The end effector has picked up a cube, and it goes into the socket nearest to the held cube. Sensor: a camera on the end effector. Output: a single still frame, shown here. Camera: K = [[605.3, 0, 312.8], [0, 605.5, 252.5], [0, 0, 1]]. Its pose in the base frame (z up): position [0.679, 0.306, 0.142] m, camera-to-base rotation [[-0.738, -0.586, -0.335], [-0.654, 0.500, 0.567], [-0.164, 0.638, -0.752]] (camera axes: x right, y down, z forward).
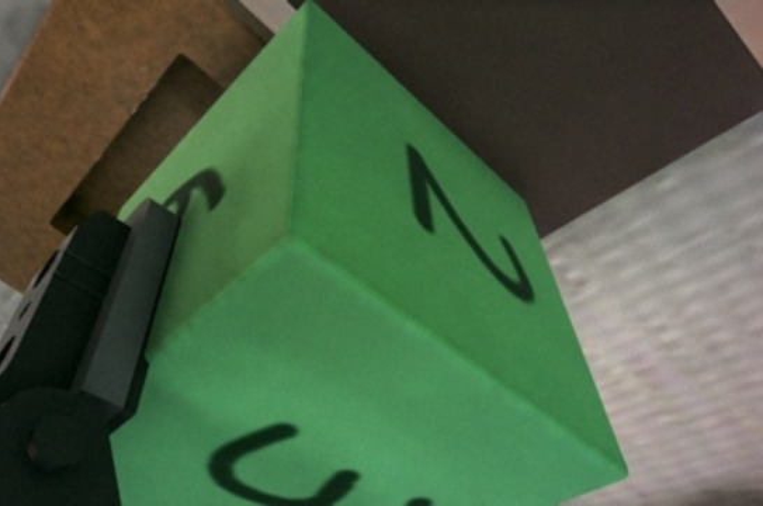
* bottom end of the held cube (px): (320, 204)
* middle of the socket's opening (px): (218, 233)
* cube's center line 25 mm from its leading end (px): (317, 281)
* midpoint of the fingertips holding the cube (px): (296, 341)
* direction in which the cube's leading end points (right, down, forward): [0.03, -0.67, 0.74]
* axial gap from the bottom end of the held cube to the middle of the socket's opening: 8.0 mm
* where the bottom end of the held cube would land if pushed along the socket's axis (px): (325, 185)
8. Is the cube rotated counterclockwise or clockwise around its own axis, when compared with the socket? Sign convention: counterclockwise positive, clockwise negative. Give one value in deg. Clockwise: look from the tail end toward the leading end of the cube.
-1
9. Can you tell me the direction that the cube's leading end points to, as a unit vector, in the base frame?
[0.12, 0.07, -0.99]
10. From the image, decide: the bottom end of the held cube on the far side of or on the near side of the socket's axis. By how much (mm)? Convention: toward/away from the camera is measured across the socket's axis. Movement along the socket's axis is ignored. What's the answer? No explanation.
near side, 26.7 mm
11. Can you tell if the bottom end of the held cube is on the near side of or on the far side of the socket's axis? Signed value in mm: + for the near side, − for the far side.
26.7
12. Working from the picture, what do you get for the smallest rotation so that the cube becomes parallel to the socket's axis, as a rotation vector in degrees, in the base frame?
[-4, 7, 0]
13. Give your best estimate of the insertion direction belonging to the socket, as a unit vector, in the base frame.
[0.00, 0.00, -1.00]
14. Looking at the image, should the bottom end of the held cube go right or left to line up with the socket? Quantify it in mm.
left, 20.8 mm
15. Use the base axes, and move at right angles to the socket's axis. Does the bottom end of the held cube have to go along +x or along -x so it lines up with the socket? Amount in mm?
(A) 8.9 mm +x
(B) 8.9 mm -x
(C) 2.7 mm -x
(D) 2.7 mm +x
A
